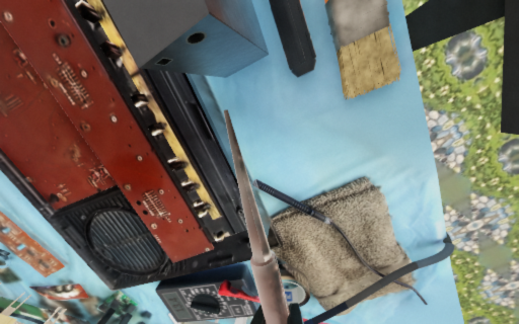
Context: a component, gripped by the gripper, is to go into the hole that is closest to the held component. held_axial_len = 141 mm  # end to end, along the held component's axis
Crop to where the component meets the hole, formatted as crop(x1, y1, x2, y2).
crop(150, 0, 320, 170)
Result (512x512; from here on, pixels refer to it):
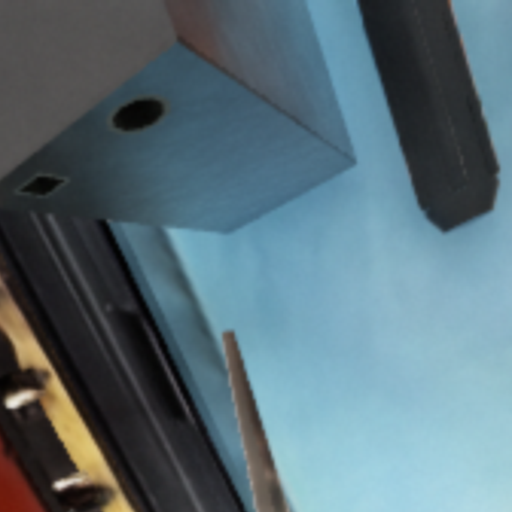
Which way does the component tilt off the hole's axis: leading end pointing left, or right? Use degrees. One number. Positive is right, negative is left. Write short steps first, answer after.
Leading end at (227, 332)
20 mm back along its center line: (260, 464)
If it were straight, that would be at (279, 455)
The difference has a component of 20.3 px left
At about 6.5 px/mm, that's 20.3 / 6.5 = 3.1 mm
Its rear end leans asin(3.1 / 20) = 9° that way, so its leading end points right
Final answer: +9
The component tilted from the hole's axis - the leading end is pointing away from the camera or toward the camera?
away
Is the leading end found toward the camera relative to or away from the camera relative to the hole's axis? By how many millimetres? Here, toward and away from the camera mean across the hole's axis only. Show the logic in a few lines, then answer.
Leading end at (227, 332), hole at (138, 115)
Gap along the axis ≈ 28.2 mm
Pushed straight in, it lands at (139, 123)
Its miss has a component of 7.2 px away from the camera
Scale that way ≈ 3.98 px/mm
Offset = 7.2 / 3.98 = 1.8 mm
Final answer: away, 1.8 mm
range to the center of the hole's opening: 8.4 cm
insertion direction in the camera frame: [-0.36, -0.89, -0.27]
